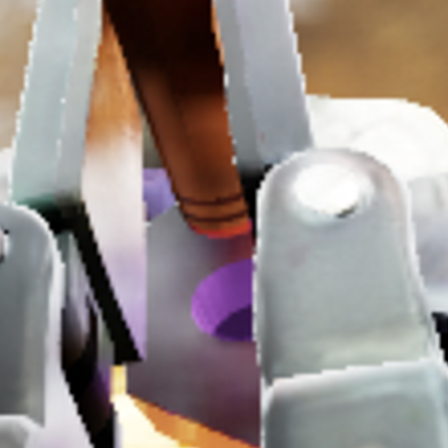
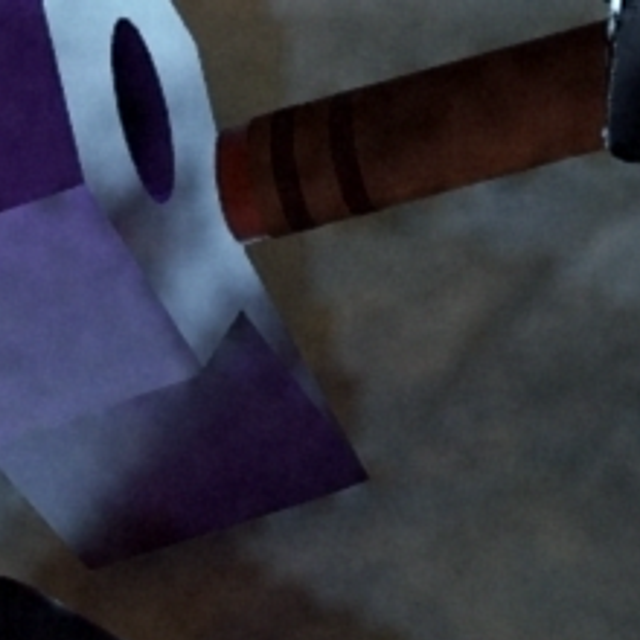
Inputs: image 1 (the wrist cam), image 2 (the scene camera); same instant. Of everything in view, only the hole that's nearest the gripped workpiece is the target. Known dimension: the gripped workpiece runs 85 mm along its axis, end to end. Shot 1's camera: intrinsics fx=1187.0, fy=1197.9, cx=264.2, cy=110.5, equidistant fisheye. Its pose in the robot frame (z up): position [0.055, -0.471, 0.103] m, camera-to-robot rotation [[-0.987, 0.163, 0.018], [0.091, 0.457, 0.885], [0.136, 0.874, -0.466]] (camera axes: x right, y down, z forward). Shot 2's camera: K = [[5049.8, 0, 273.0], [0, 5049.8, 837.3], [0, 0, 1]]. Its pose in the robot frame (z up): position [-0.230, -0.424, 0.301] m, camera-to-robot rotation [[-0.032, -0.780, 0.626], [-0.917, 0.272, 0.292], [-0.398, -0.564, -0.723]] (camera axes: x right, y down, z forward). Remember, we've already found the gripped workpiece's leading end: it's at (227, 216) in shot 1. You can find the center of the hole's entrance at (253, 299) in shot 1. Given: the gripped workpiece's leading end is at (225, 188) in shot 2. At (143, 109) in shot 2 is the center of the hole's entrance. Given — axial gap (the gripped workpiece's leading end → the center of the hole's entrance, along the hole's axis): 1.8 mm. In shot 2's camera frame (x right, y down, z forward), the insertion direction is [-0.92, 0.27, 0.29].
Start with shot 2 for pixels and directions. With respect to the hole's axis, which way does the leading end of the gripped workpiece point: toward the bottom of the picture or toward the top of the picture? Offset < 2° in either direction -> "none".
up
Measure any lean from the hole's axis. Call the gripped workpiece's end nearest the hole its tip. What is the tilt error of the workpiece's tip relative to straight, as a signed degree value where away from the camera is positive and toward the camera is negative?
-3.4°
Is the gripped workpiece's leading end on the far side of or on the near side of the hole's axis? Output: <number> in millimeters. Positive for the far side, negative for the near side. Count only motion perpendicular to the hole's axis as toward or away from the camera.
9.4
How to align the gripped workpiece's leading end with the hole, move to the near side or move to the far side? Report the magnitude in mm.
near side, 9.4 mm
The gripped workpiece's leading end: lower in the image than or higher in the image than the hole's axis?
lower
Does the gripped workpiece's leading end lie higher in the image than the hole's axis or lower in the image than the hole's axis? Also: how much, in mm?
lower, 8.0 mm
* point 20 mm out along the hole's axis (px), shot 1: (236, 248)
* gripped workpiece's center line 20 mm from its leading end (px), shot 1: (206, 145)
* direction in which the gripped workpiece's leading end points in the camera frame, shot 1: [0.11, 0.53, 0.84]
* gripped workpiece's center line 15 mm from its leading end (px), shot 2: (402, 139)
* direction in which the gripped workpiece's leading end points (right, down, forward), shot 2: [-0.95, 0.23, 0.23]
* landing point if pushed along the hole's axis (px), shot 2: (205, 195)
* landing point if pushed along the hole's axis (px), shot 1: (229, 221)
